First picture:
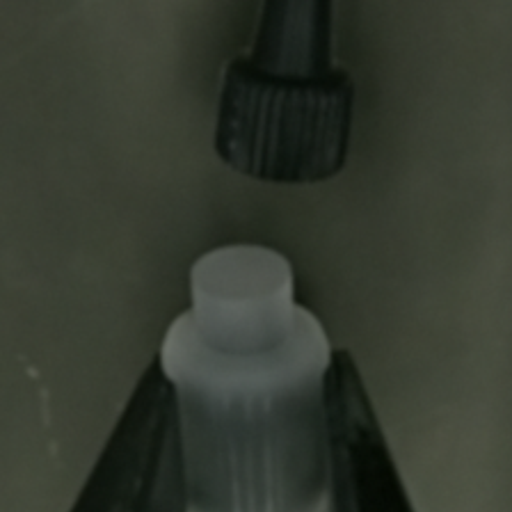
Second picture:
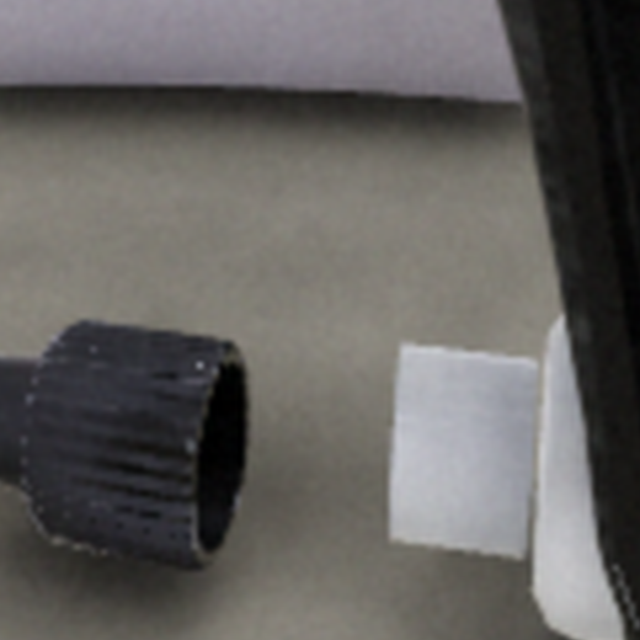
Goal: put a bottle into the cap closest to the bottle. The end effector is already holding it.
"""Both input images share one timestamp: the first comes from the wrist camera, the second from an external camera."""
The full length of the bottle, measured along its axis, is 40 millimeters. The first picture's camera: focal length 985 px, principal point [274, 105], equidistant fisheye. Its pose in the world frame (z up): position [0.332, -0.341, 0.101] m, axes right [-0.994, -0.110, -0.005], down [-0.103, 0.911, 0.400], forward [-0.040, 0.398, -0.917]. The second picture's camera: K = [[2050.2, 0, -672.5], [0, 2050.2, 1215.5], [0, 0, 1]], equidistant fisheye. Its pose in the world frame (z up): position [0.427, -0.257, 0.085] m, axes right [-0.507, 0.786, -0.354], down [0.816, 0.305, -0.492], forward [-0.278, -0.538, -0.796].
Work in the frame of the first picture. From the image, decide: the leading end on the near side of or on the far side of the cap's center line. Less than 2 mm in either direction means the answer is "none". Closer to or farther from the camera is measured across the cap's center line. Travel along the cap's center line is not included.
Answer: Near side

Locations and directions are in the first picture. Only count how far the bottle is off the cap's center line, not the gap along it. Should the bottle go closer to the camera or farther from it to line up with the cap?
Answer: Farther

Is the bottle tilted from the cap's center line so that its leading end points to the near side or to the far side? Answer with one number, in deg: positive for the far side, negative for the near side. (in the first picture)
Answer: -1

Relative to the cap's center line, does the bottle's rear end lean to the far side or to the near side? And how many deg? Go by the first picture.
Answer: Far side, 1°

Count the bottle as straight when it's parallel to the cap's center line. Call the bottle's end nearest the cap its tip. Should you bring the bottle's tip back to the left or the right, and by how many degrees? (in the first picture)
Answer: The right, 8°

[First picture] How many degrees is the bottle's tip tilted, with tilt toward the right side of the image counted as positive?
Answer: -8°

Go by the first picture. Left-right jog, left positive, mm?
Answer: -2.9 mm

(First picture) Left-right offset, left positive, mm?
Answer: 2.9 mm
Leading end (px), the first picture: [240, 271]
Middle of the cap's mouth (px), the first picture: [279, 155]
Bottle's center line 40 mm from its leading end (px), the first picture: [253, 502]
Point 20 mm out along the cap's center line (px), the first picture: [262, 293]
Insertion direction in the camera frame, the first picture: [0.11, -0.91, -0.39]
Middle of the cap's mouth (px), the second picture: [221, 457]
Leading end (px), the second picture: [398, 442]
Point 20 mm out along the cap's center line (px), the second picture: [520, 520]
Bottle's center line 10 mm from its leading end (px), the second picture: [560, 464]
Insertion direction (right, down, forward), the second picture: [-0.78, -0.30, 0.54]
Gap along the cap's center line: 12.5 mm
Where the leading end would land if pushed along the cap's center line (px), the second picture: [201, 404]
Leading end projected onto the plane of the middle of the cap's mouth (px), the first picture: [251, 179]
